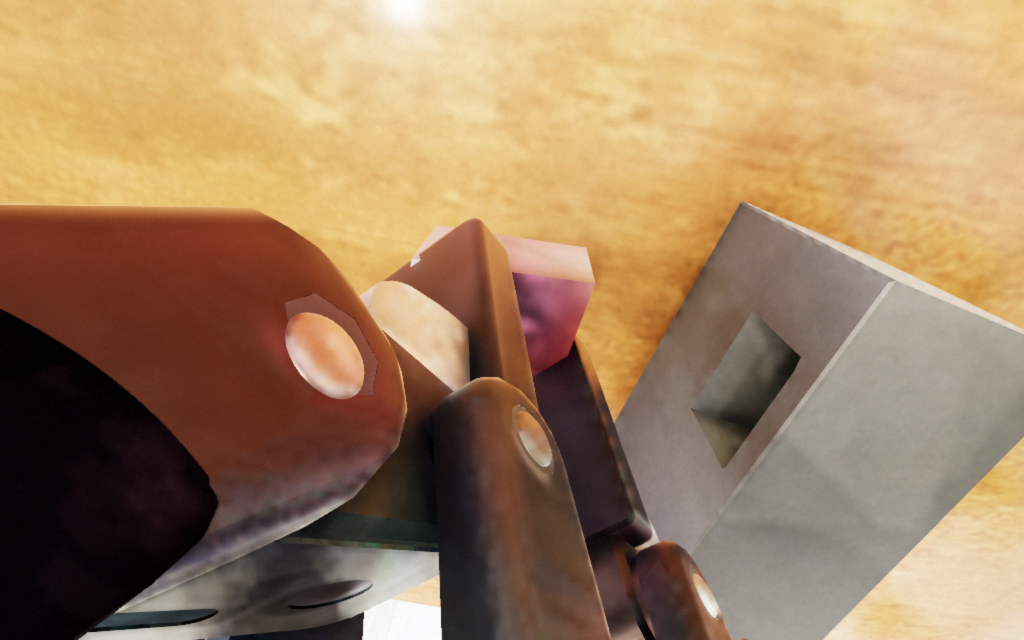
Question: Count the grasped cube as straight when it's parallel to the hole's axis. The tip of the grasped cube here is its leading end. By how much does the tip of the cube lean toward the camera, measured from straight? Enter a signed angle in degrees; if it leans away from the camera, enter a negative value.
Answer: 4°

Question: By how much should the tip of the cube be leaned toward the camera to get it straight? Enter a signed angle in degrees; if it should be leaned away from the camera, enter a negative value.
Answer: -4°

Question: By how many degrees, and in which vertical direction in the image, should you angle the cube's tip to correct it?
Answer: 4° down

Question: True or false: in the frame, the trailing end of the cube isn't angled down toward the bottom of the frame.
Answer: False

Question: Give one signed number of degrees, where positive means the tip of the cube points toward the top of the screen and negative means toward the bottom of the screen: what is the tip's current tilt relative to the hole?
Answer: 4

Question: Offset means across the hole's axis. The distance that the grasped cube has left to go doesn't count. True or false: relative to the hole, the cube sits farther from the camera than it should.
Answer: False

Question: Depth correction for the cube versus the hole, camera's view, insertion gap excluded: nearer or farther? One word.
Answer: farther
